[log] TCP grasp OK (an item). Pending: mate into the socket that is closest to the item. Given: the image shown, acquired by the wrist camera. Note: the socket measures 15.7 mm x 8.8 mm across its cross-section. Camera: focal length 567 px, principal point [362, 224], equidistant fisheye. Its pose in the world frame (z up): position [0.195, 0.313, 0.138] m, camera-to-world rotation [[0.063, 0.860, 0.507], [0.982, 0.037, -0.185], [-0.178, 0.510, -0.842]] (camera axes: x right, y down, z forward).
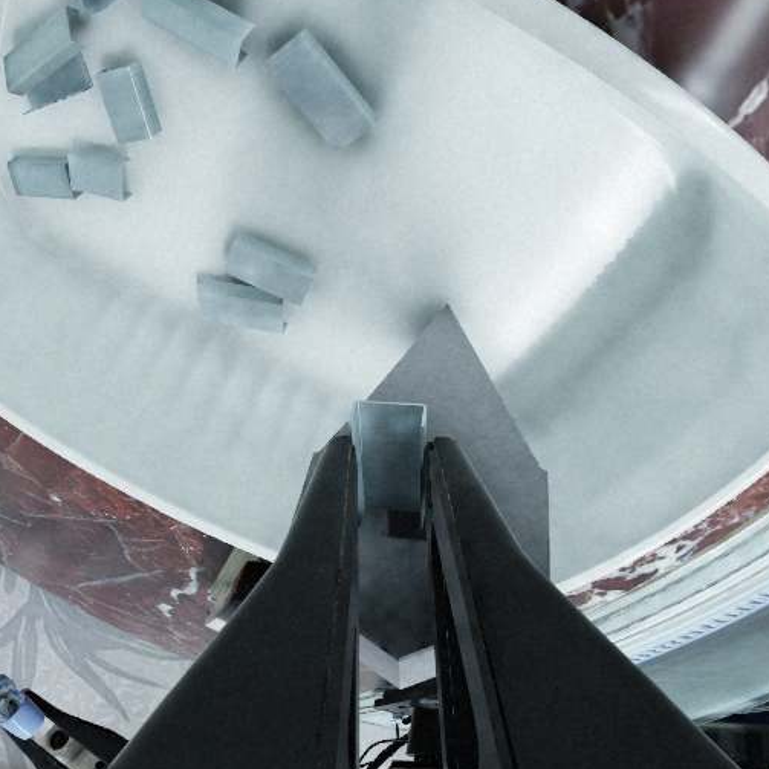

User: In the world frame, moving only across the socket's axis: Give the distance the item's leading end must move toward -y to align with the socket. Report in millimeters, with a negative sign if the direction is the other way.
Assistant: -5.9
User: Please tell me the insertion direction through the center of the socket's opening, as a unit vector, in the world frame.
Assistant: [1.00, 0.00, 0.00]
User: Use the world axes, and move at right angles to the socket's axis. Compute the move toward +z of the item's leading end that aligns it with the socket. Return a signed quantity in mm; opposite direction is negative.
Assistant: -1.2
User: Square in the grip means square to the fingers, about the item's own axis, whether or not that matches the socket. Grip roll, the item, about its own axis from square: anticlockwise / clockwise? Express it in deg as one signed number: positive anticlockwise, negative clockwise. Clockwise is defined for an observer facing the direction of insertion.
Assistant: -10
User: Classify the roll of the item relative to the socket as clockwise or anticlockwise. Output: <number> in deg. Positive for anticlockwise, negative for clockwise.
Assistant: 1
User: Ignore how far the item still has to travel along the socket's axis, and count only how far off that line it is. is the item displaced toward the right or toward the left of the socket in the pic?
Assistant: toward the left
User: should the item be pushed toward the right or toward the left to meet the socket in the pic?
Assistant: toward the right
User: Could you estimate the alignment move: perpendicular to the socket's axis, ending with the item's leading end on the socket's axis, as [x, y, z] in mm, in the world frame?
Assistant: [0.0, 5.9, -1.2]
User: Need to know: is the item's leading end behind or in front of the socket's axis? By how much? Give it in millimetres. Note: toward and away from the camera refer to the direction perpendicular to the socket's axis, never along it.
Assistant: In front, 0.4 mm
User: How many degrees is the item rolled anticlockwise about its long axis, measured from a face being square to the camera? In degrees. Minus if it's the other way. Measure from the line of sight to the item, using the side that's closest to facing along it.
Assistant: -9
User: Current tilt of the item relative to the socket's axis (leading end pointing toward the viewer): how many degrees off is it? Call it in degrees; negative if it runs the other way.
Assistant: 10
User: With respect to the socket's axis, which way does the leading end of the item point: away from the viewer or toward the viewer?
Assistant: Toward
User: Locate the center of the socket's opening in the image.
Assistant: [421, 521]
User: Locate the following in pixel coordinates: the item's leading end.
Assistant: [391, 519]
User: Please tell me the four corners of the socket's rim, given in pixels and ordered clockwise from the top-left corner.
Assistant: [386, 501], [460, 507], [457, 543], [380, 536]
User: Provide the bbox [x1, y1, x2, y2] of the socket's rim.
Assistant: [380, 501, 460, 543]
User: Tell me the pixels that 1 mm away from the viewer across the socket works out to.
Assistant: 4.0
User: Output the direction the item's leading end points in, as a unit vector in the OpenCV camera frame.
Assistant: [0.05, 0.93, 0.36]
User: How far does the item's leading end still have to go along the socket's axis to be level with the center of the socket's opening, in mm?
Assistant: 2.1 mm
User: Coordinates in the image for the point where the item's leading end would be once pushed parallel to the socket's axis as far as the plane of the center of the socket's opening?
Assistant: [392, 524]
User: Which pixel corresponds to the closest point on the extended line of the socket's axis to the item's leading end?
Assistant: [421, 517]
